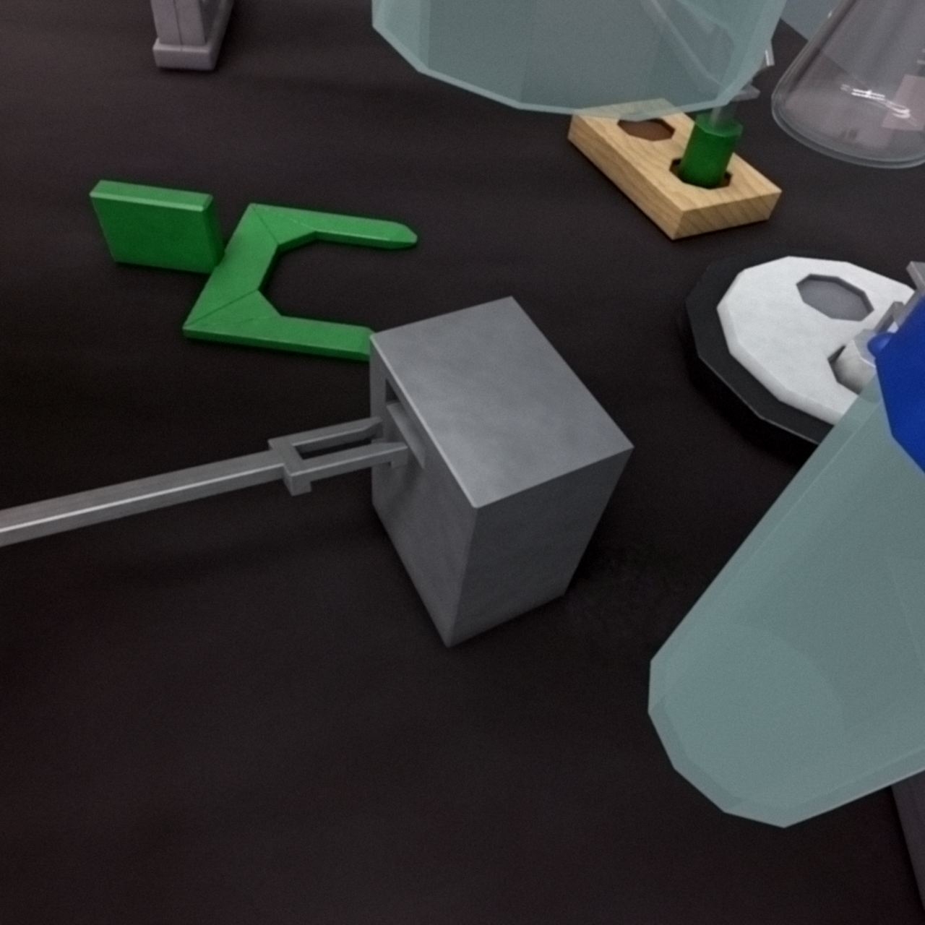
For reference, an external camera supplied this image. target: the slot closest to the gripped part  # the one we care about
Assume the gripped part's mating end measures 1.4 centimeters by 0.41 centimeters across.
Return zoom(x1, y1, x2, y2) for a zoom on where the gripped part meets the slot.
zoom(120, 270, 510, 660)
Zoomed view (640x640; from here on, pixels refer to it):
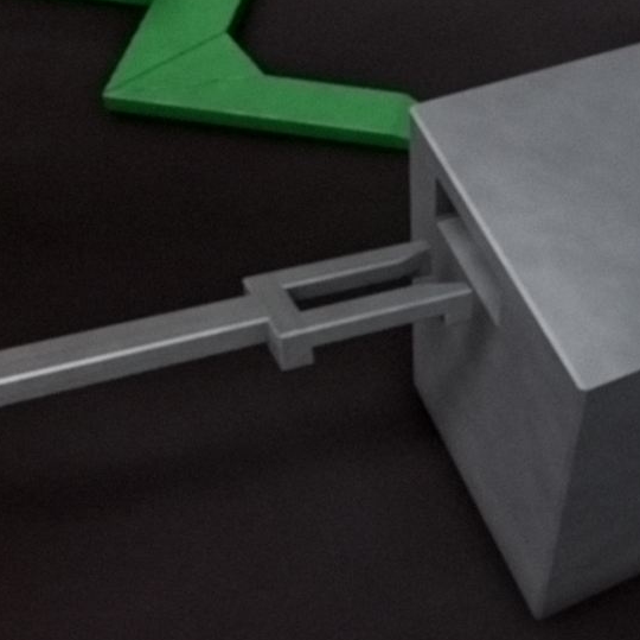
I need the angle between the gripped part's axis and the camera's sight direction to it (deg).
70°
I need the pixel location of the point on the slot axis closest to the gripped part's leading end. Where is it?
[441, 258]
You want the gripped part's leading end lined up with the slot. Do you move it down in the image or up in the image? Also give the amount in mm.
Up, 2.4 mm
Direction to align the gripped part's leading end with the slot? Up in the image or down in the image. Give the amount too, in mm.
Up, 2.4 mm
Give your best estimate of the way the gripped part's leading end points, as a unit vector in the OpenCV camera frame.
[0.88, -0.23, 0.42]
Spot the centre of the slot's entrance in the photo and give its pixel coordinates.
[466, 250]
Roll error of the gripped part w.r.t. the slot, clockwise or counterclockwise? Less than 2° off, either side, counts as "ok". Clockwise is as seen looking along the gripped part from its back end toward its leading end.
Counterclockwise
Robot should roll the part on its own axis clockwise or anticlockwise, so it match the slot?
clockwise
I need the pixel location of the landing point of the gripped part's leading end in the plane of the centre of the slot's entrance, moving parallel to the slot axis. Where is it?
[473, 269]
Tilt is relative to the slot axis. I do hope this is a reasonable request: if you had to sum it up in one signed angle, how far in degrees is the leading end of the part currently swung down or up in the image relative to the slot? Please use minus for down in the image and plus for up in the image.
-5°
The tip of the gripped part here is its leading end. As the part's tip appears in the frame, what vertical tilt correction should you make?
Tip tilted up
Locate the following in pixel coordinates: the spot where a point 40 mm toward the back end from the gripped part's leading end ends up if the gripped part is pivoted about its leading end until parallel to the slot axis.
[95, 396]
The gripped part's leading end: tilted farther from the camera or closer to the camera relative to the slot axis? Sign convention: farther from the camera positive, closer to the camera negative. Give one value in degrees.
4
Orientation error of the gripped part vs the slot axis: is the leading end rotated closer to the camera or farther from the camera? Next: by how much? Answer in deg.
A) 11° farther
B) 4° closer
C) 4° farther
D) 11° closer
C
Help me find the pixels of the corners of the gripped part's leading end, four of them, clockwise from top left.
[424, 238], [473, 289], [474, 321], [426, 268]
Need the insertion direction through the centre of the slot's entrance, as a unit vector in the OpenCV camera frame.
[0.88, -0.32, 0.35]
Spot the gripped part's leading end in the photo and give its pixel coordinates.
[448, 278]
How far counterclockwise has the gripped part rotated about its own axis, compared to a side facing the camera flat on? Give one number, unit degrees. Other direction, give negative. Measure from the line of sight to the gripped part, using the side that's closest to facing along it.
-31
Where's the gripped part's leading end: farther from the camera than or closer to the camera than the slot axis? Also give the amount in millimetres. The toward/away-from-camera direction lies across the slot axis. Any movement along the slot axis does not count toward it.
Closer, 0.2 mm
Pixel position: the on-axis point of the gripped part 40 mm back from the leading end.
[85, 363]
